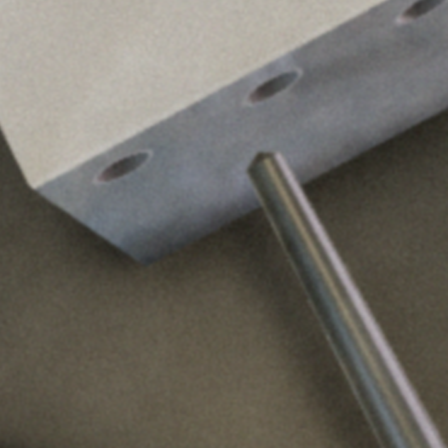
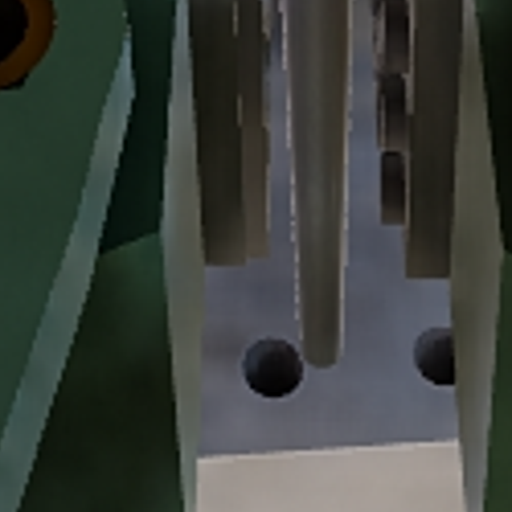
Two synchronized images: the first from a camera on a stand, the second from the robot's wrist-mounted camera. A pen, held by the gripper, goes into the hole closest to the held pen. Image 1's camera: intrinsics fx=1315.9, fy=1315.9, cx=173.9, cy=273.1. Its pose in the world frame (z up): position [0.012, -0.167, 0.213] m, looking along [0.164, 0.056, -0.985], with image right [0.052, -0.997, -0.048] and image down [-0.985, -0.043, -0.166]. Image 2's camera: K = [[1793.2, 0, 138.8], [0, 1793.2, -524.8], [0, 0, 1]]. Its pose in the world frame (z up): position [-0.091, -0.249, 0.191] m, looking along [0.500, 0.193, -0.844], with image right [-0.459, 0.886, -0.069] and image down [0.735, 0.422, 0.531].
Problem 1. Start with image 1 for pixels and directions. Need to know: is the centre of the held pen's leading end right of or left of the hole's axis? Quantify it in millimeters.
left, 4.1 mm
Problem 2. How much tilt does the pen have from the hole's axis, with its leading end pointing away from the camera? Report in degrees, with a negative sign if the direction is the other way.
-10.8
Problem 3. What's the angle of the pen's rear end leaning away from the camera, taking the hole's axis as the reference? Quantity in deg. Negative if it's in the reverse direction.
+10.8
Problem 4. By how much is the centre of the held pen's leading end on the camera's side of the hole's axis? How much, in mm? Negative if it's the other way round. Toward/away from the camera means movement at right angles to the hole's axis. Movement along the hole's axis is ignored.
+2.9
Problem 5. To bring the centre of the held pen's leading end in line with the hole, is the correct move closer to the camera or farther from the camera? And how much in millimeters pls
farther, 2.9 mm
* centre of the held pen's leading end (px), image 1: [258, 151]
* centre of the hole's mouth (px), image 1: [272, 87]
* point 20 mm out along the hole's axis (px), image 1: [370, 269]
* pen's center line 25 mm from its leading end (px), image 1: [381, 386]
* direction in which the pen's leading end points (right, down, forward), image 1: [-0.47, -0.88, -0.02]
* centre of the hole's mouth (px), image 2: [272, 367]
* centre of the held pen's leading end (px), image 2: [320, 358]
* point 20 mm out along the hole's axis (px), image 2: [273, 237]
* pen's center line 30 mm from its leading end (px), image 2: [318, 96]
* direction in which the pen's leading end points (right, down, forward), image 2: [0.05, 0.93, 0.36]
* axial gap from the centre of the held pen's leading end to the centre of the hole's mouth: 5.6 mm
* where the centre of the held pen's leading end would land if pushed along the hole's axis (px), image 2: [320, 392]
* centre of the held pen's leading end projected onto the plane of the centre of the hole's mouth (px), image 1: [231, 100]
